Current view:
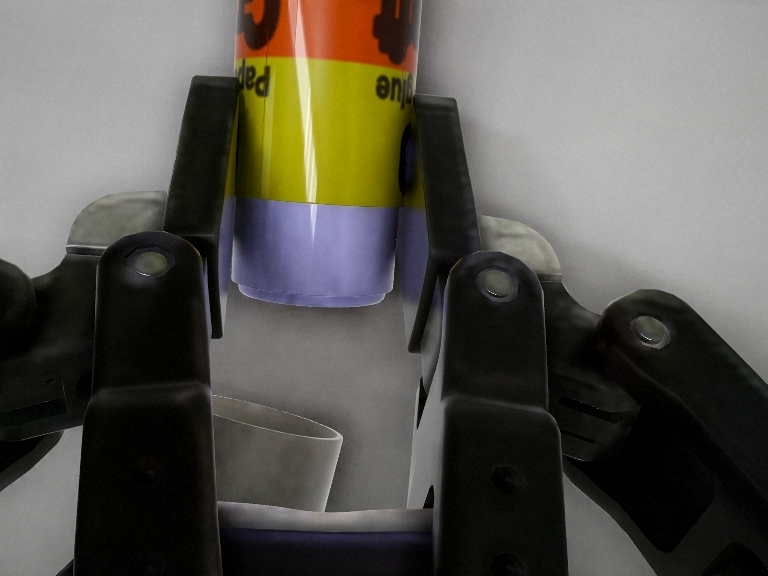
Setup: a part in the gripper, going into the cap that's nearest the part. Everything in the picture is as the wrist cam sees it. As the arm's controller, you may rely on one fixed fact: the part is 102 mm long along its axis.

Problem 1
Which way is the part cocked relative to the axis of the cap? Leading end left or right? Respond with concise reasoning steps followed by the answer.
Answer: Leading end at x=312, y=295
30 mm back along its center line: x=323, y=113
If it were straight, that would be at x=358, y=124
The difference has a component of 36.7 px left
At about 6.06 px/mm, that's 36.7 / 6.06 = 6.1 mm
Its back end leans asin(6.1 / 30) = 12° that way, so its leading end points right
Final answer: right
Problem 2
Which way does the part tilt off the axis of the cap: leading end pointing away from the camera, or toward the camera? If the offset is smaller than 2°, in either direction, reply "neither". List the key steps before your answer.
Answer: If it were straight, the part would be seen about 91° from end-on
It's seen about 81° from end-on
Its back end leans 91 - 81 = 10° toward the camera, so its leading end points away from the camera
Final answer: away
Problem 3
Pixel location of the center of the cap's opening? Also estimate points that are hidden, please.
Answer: x=258, y=414
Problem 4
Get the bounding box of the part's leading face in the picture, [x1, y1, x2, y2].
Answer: [238, 284, 384, 308]
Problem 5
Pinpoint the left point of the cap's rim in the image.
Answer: x=176, y=394
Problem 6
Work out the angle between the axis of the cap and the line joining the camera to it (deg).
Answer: 83°
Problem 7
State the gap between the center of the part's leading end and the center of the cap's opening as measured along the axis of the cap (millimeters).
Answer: 21.2 mm
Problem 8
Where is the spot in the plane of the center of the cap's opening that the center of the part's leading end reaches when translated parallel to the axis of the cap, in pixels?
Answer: x=278, y=418
